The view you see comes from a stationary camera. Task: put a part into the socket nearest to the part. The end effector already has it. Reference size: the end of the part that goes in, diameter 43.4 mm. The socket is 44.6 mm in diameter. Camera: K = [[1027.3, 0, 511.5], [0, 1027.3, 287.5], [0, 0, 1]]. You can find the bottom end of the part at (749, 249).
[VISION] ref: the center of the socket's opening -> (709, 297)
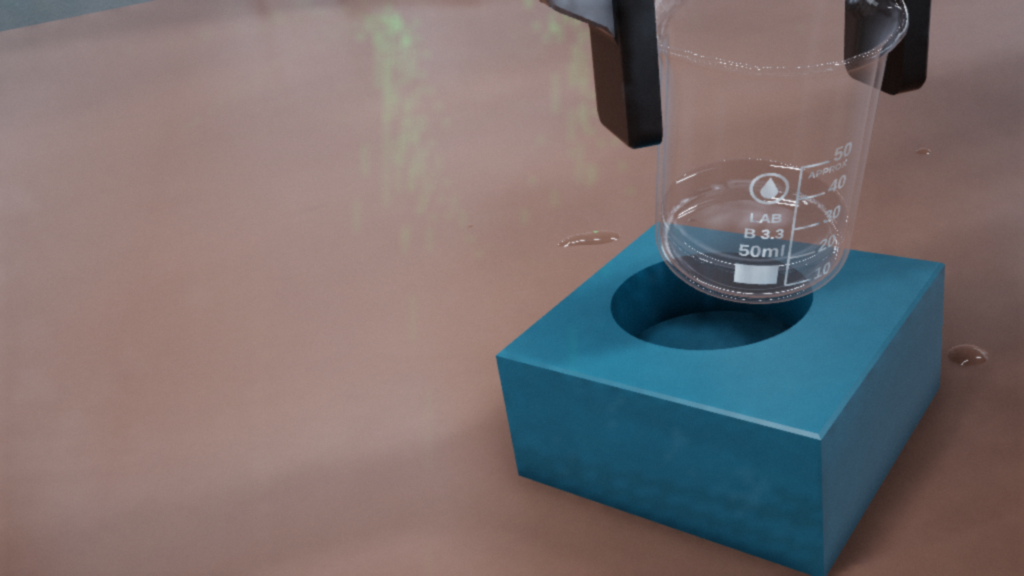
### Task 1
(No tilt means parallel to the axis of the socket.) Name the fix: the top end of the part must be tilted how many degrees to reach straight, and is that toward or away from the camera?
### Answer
13 degrees away from the camera

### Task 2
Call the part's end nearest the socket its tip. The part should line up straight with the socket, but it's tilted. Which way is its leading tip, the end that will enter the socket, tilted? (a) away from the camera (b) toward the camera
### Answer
a

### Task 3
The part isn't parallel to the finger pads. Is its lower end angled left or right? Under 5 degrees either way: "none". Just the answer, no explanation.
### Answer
none

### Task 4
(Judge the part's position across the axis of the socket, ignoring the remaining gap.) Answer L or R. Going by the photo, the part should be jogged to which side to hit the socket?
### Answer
L

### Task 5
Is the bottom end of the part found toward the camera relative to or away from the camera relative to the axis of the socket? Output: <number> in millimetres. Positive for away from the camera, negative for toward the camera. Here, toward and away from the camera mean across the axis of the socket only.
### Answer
+12

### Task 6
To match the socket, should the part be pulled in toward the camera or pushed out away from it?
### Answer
Pulled in

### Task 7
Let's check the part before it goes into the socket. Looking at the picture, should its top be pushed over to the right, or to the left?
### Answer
Left

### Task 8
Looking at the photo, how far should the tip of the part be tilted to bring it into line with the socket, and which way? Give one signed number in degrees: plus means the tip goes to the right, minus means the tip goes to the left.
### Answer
7°

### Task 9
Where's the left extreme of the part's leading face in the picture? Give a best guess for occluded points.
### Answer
(661, 247)

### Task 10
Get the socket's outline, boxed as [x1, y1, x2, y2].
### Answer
[610, 252, 812, 349]

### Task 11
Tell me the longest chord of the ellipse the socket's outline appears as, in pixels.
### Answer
202

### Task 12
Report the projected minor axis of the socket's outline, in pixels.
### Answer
97

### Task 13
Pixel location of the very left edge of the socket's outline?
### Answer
(610, 303)

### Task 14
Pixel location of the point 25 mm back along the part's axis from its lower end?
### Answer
(759, 159)

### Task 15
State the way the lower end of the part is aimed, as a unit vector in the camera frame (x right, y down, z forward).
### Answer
[0.07, 0.74, 0.66]

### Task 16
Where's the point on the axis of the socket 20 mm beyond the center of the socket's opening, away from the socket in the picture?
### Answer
(703, 216)

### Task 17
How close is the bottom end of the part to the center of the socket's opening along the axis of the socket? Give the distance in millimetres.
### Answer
5 mm

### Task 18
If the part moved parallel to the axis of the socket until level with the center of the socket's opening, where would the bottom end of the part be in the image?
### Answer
(750, 269)
